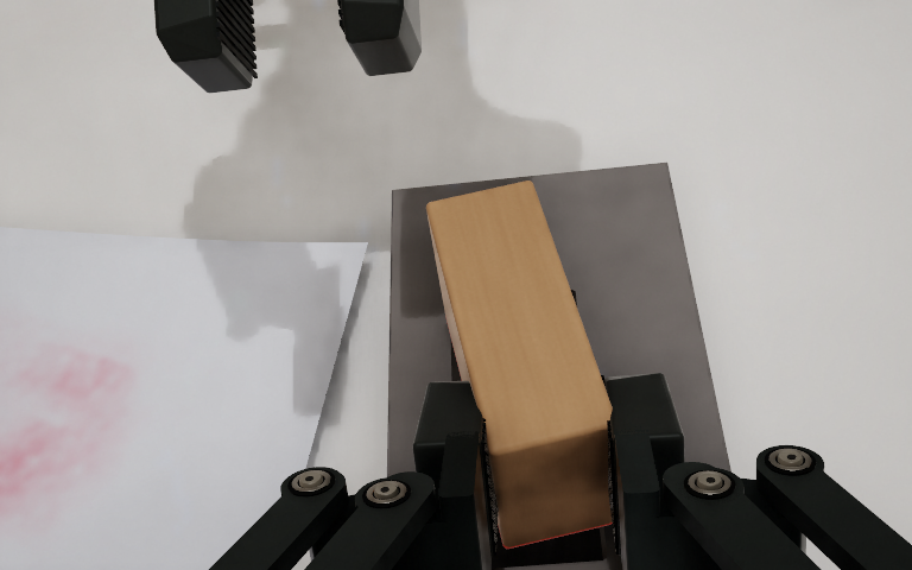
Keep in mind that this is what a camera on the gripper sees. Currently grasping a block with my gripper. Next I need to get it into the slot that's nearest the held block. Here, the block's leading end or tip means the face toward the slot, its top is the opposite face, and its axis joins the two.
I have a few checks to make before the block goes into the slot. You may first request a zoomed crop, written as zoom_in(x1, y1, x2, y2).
zoom_in(290, 70, 790, 570)
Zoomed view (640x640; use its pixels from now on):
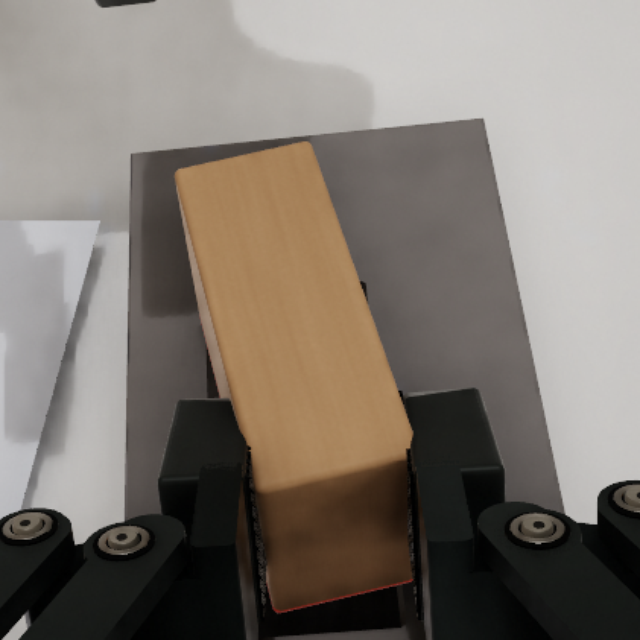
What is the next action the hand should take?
Twist the block 10 degrees clockwise, as seen from its top. Then guide it straight in.
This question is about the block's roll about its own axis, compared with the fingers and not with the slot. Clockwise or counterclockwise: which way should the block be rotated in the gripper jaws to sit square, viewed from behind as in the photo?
Clockwise
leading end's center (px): (299, 437)
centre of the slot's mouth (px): (296, 445)
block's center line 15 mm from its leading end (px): (292, 371)
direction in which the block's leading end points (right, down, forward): [0.10, 0.61, 0.79]
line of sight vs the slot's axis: 31 degrees
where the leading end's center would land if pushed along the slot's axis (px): (299, 442)
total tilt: 1 degree
